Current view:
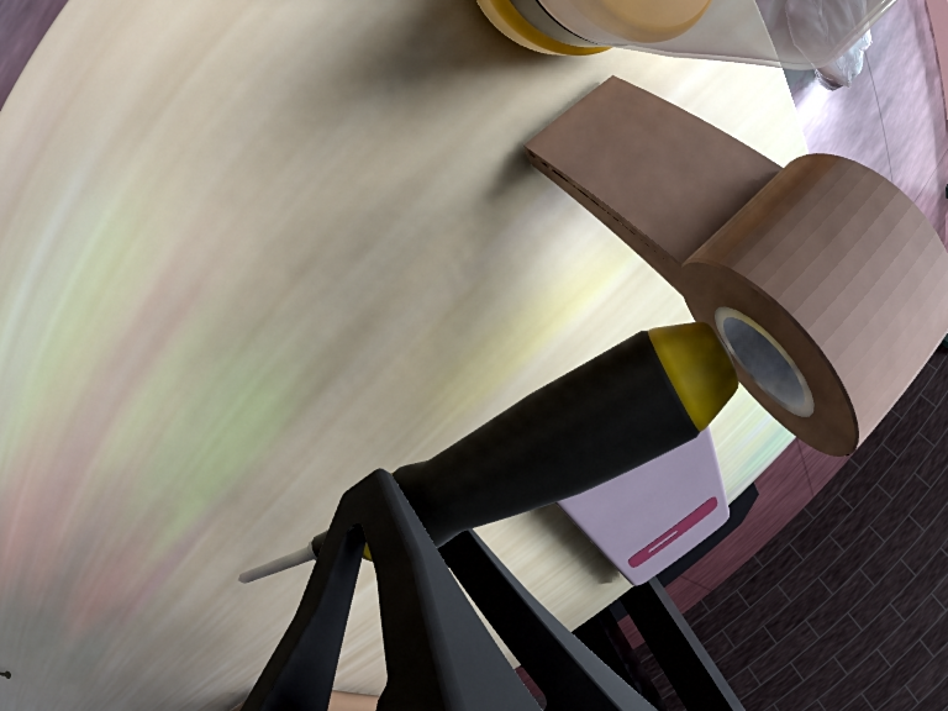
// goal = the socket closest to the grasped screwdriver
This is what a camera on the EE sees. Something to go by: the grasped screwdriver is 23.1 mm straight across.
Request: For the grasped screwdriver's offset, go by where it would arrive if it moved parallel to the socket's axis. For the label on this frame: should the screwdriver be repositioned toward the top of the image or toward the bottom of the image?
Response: Bottom
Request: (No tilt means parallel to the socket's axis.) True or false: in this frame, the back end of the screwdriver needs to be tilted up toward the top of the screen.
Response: False
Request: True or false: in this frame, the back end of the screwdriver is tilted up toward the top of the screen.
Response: True
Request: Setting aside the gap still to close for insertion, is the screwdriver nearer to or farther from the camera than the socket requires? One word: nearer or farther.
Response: nearer
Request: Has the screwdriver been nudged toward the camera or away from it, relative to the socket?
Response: Toward it
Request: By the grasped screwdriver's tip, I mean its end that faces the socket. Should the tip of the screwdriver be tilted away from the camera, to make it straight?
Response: Yes
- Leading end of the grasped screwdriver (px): (728, 350)
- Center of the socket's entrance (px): (763, 363)
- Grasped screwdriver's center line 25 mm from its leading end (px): (616, 411)
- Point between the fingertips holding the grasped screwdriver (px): (399, 500)
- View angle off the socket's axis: 72 degrees
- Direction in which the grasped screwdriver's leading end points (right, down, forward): [0.79, -0.48, -0.39]
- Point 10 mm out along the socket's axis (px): (729, 395)
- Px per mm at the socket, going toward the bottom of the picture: 4.8
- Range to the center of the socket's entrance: 10.5 cm
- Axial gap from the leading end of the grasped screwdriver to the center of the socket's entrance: 5.9 mm
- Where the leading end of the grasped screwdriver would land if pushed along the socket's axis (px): (749, 330)
